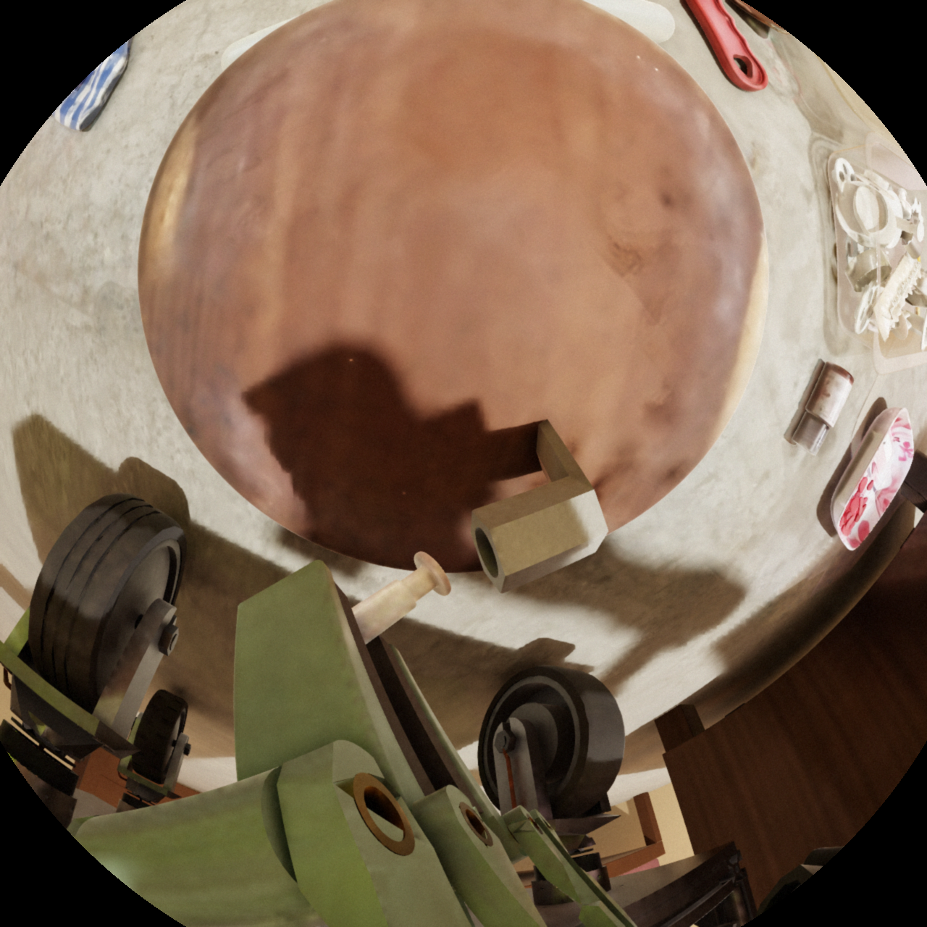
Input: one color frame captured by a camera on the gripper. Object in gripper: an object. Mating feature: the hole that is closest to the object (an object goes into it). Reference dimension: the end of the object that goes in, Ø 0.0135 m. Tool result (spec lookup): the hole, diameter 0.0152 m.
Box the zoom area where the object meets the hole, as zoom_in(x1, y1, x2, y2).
zoom_in(310, 490, 520, 700)
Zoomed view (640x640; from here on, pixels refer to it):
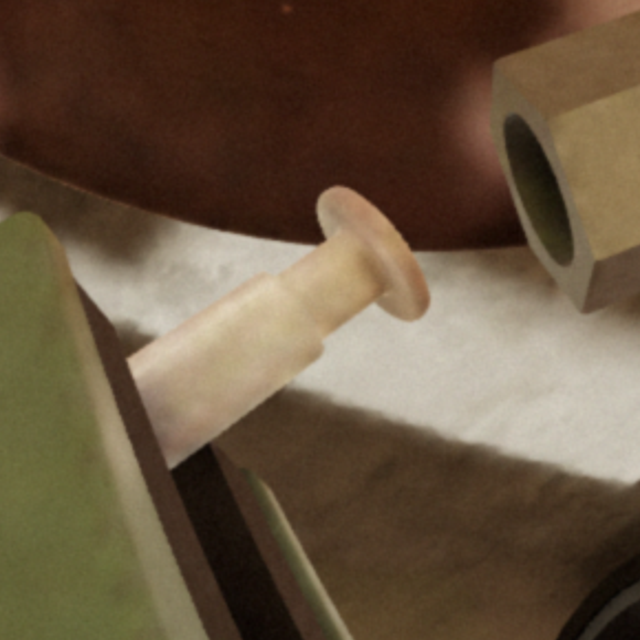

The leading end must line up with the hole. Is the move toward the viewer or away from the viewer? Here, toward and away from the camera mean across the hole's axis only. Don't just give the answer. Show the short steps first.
Leading end at [383, 247], hole at [537, 190]
Gap along the axis ≈ 15.0 mm
Pushed straight in, it lands at [543, 189]
Its miss has a component of 6.1 px toward the viewer
Scale that way ≈ 2.73 px/mm
Offset = 6.1 / 2.73 = 2.2 mm
Final answer: Away

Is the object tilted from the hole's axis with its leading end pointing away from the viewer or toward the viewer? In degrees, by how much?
Away, 14°

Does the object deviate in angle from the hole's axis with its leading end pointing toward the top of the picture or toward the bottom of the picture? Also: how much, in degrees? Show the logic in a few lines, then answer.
Leading end at [383, 247]
20 mm back along its center line: [195, 381]
If it were straight, that would be at [161, 319]
The difference has a component of 67.2 px toward the bottom of the picture
At about 12.06 px/mm, that's 67.2 / 12.06 = 5.6 mm
Its rear end leans asin(5.6 / 20) = 16° that way, so its leading end points toward the top of the picture
Final answer: Up, 16°

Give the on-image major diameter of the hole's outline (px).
166 px

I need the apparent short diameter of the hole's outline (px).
41 px

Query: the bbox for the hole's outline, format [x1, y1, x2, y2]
[503, 111, 573, 268]

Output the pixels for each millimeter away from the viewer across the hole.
2.7

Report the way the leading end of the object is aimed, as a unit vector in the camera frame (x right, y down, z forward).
[0.72, -0.44, 0.53]

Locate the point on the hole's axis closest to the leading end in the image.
[380, 246]
